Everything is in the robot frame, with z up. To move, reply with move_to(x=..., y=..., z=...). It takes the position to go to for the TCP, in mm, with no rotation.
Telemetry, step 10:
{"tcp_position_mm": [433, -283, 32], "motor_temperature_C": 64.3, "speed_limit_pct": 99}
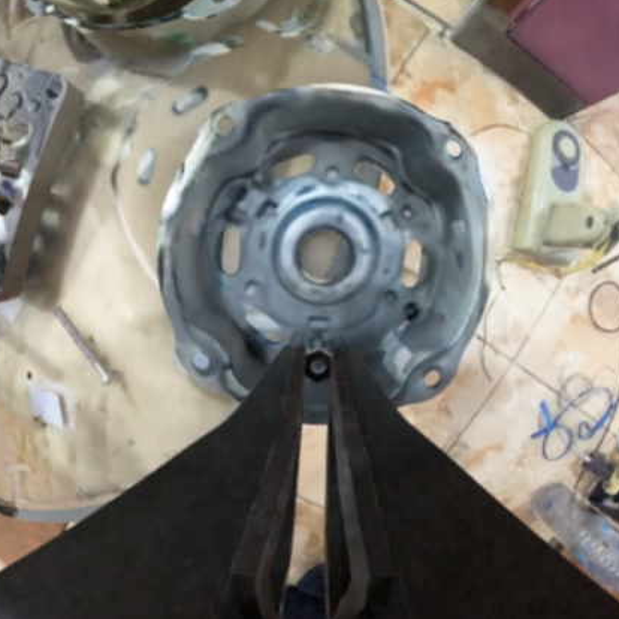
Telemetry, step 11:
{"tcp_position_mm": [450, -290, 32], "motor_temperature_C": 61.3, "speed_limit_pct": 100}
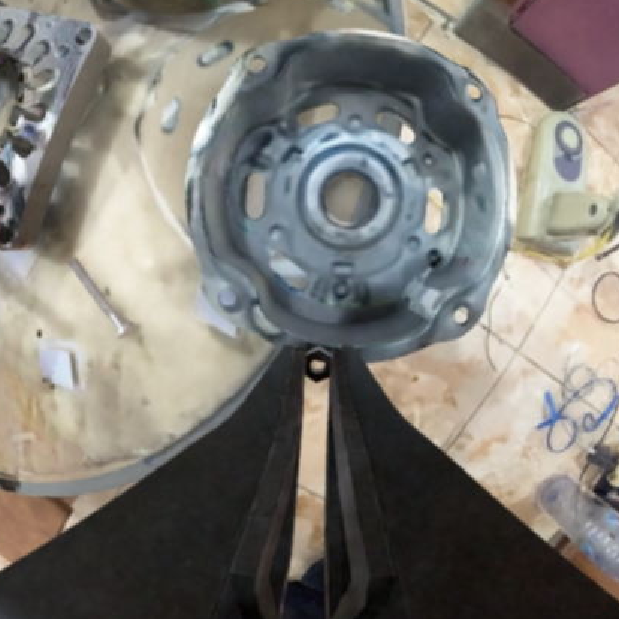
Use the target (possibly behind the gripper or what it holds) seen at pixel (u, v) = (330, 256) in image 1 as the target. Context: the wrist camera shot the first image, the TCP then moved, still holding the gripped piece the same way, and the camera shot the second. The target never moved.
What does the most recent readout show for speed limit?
100%

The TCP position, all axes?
[450, -290, 32]

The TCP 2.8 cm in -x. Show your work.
Now at [450, -290, 32]
Move by [-28, 0, 0]
x: 450 - 28 = 422
y: -290 + 0 = -290
z: 32 + 0 = 32
So: move_to(x=422, y=-290, z=32)
